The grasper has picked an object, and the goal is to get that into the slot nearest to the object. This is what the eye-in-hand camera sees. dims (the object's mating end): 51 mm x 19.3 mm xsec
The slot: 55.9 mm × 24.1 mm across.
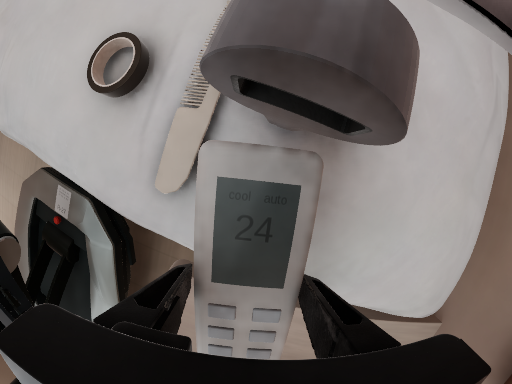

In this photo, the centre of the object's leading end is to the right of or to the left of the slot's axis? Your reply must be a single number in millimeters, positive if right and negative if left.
-9.7
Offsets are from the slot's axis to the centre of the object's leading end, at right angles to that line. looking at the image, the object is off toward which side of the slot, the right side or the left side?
the left side
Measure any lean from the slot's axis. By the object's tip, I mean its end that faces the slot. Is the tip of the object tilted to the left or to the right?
The tip is tilted to the left.
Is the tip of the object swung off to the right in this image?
No.
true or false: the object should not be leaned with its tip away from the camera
false
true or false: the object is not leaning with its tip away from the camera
true
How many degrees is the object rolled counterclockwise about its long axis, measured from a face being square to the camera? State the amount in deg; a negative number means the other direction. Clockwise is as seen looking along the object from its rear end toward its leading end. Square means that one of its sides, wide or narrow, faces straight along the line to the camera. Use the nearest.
-2
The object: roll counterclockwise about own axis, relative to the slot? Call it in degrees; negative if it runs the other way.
0
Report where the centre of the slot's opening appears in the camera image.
(300, 107)
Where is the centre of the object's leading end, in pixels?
(262, 145)
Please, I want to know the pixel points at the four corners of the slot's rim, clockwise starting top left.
(237, 76), (368, 128), (345, 133), (240, 93)
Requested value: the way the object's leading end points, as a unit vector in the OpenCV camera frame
[0.11, -0.98, -0.19]
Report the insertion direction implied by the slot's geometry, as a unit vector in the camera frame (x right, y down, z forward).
[0.33, -0.94, -0.13]
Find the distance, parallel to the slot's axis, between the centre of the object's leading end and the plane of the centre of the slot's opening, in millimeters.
21.2 mm
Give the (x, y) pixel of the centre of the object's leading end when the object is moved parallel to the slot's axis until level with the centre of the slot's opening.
(278, 99)
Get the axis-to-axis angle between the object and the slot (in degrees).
13
